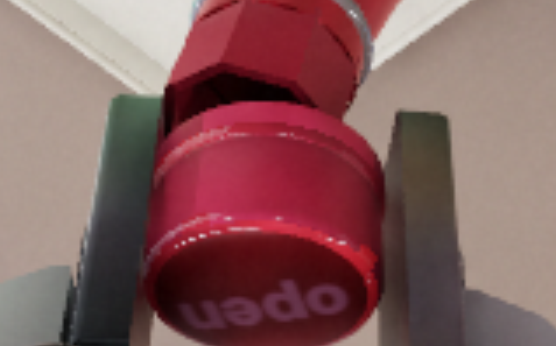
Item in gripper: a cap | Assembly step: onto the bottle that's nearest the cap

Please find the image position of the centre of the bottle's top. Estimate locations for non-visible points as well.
[248, 135]

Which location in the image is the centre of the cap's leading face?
[268, 185]

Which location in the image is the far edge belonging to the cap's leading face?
[245, 253]

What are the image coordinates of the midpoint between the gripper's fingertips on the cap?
[269, 148]

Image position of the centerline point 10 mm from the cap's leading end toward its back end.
[264, 248]

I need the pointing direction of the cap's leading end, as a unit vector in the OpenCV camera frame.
[0.01, -0.76, 0.65]

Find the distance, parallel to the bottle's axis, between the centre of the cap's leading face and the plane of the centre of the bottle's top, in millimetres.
5 mm

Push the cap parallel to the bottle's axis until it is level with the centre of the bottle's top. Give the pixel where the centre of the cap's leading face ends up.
[278, 155]

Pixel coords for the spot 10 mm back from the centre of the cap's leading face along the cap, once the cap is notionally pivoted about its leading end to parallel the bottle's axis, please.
[249, 246]

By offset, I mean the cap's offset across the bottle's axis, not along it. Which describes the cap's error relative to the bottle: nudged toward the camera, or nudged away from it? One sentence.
It's nudged away from the camera.

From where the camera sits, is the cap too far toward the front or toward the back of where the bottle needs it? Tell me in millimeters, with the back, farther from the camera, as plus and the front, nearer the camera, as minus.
+2 mm

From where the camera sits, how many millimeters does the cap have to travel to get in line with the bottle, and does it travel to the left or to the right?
4 mm, to the left

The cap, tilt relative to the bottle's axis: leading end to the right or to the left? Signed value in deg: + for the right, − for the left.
-10
